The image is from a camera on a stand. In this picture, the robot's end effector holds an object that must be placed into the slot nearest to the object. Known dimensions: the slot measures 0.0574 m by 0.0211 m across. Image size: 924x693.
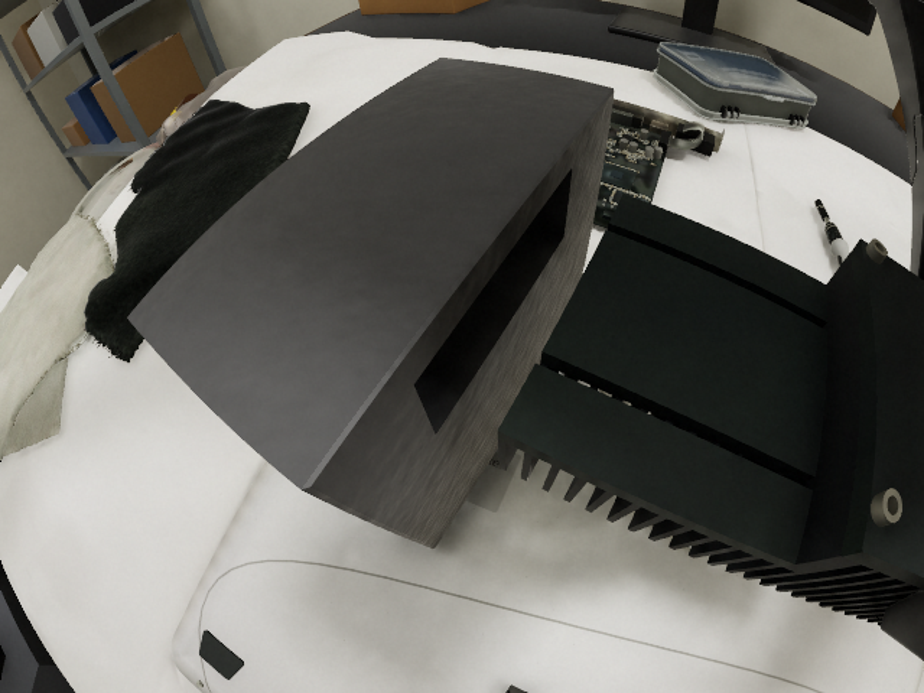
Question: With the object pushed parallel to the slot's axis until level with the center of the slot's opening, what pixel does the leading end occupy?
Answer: (511, 293)

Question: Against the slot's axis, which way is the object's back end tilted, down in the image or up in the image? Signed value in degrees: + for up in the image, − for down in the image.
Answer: +1

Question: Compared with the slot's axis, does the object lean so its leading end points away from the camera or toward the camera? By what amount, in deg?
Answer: 0°

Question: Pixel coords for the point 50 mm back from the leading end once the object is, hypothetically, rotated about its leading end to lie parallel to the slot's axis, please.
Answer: (799, 430)

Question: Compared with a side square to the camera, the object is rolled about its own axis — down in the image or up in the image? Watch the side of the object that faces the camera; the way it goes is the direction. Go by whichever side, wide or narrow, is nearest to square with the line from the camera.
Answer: Up

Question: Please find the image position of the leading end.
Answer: (570, 319)

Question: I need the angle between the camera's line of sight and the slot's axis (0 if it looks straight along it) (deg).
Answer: 73°

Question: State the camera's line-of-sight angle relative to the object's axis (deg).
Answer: 83°

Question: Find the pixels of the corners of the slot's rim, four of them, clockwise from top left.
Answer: (572, 166), (563, 237), (435, 435), (413, 384)

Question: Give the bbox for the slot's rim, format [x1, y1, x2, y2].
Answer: [413, 166, 572, 435]

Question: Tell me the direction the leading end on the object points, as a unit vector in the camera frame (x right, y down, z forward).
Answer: [-0.86, -0.39, 0.34]

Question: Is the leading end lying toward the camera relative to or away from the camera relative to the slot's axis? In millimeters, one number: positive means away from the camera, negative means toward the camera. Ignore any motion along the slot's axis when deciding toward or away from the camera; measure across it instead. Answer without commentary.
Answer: +1.4

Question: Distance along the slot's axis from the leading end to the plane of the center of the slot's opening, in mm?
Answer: 12.4 mm
